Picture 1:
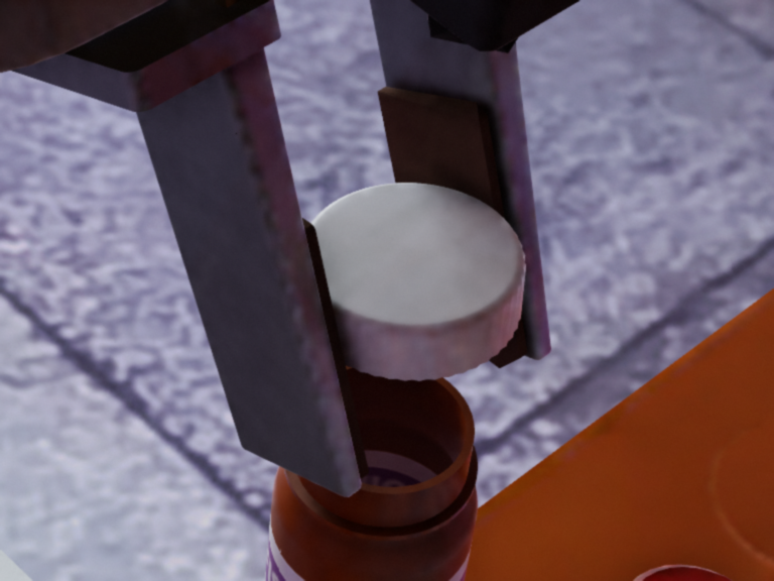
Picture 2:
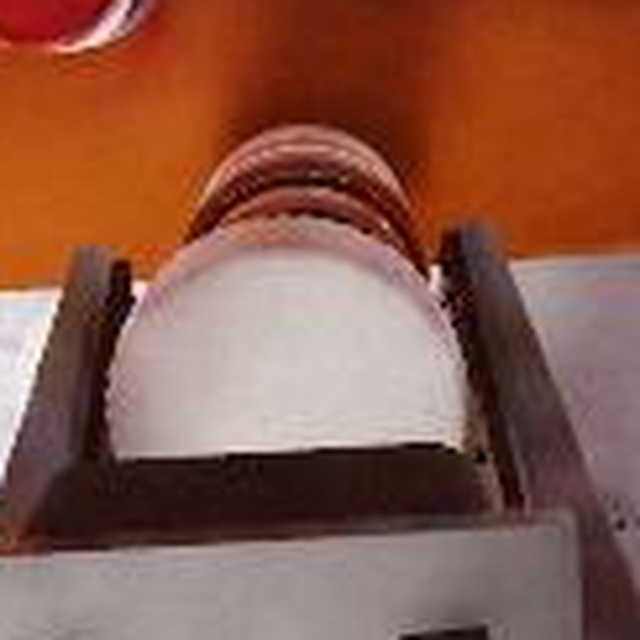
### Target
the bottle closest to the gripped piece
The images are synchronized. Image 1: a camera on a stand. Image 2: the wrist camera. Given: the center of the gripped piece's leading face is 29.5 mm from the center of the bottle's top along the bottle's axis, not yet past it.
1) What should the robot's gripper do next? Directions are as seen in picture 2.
Swing the gripped piece's rear end 4.6° toward the top of the picture, pivoting on its leading end. Shift the gripped piece 0.0016 m right. Then guide it straight on.
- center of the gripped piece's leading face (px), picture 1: [409, 301]
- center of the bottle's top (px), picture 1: [385, 423]
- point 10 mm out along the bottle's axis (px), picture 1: [391, 385]
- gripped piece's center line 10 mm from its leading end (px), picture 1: [411, 256]
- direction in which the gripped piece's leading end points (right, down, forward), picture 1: [-0.03, 0.74, 0.68]
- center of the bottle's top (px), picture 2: [302, 314]
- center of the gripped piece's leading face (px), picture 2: [287, 379]
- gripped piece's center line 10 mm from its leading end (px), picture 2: [287, 415]
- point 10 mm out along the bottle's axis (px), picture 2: [302, 333]
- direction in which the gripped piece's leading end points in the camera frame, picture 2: [0.02, -0.32, 0.95]
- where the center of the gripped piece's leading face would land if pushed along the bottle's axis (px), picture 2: [290, 315]
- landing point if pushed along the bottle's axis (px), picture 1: [392, 419]
